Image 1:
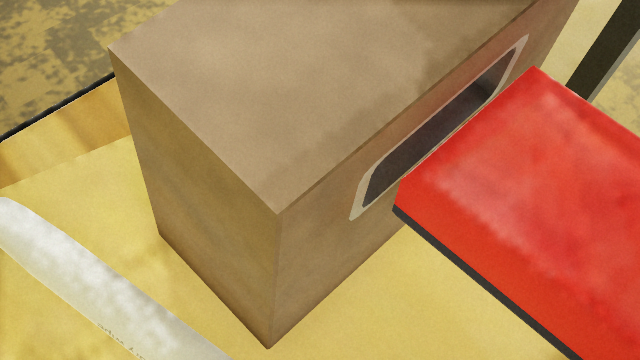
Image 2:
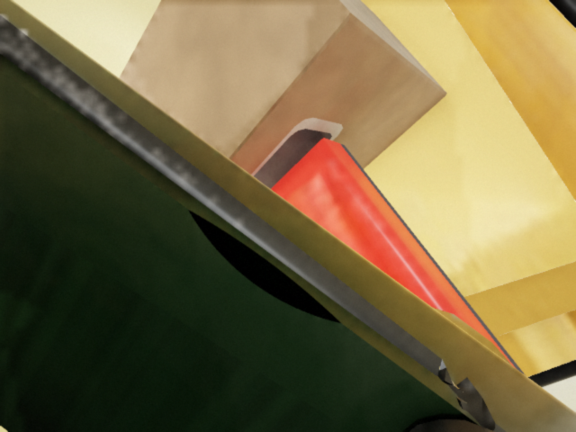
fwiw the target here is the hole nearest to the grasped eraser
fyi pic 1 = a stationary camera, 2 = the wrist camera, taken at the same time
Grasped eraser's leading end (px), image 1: (461, 136)
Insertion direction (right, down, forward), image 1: [-0.70, -0.66, 0.28]
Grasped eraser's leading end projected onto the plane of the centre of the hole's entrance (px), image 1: (446, 123)
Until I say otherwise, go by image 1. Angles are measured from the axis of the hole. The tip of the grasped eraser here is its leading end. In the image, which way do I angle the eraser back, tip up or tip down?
Tip up
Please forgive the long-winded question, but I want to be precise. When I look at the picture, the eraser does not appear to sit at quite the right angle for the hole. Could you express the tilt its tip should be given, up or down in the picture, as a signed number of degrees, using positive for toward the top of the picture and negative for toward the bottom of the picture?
+4°
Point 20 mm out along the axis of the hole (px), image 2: (294, 226)
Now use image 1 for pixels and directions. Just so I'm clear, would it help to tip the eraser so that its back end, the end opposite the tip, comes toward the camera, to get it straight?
No
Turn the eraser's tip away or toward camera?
toward
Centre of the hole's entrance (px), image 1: (439, 127)
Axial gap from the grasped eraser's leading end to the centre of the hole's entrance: 6 mm
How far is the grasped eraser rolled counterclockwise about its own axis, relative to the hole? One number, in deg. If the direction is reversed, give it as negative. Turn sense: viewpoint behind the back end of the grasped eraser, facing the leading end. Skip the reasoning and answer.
-3
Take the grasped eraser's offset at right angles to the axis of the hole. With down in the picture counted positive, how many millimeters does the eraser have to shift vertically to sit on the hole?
2 mm
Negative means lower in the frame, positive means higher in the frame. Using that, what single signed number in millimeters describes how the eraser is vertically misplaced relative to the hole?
+2 mm
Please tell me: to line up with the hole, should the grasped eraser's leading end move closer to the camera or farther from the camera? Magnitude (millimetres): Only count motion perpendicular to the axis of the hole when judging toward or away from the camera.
Closer, 3 mm
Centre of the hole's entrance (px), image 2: (266, 185)
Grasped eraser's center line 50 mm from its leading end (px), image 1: (613, 250)
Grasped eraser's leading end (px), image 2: (281, 191)
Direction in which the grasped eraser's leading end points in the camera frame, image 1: [-0.72, -0.61, 0.33]
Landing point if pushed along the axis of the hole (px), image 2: (273, 180)
